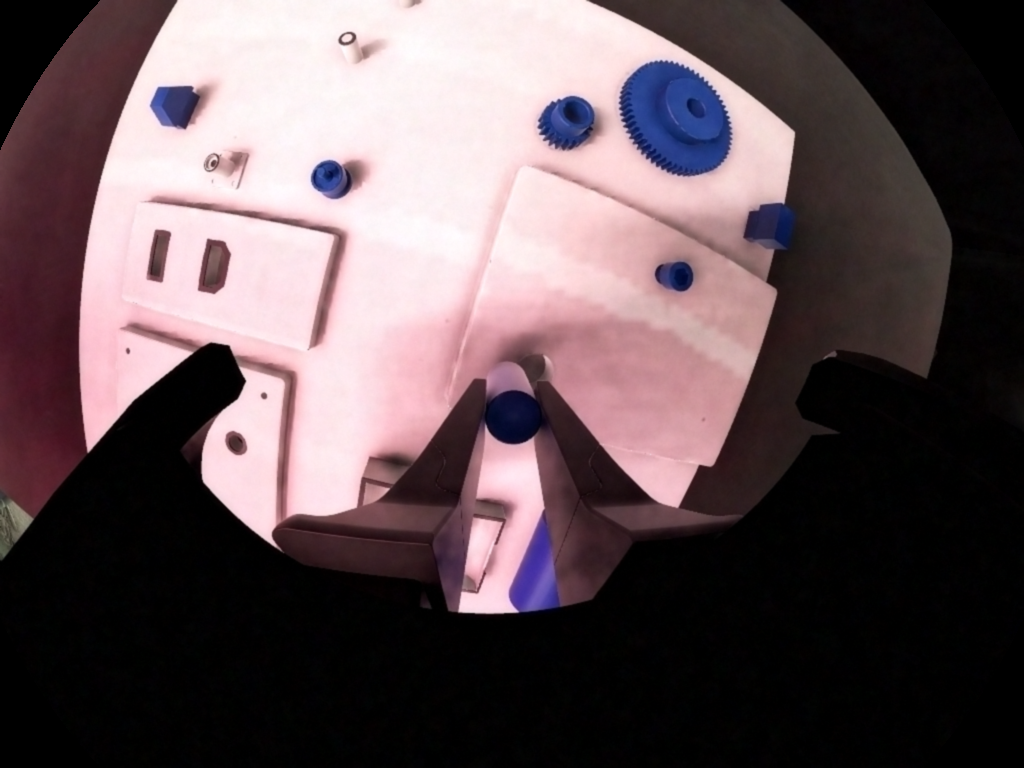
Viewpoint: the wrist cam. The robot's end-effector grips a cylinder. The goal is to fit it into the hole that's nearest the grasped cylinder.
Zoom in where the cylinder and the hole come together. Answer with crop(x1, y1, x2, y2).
crop(420, 310, 590, 480)
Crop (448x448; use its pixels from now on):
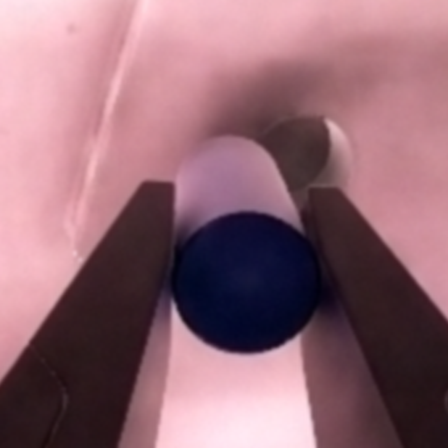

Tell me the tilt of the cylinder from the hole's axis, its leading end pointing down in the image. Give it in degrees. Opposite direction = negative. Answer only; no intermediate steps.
3.9

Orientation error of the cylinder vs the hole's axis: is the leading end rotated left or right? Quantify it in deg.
Right, 6.8°

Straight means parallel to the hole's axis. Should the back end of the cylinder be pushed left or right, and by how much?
Right, 6.8°

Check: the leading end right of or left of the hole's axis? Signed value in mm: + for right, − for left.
-12

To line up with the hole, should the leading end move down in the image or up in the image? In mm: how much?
Up, 2 mm
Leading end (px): (228, 187)
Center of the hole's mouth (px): (300, 165)
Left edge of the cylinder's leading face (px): (175, 188)
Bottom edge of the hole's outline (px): (300, 216)
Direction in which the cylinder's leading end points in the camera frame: [-0.05, -0.21, 0.98]
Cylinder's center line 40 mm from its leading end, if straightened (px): (281, 279)
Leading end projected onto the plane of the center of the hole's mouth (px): (223, 178)
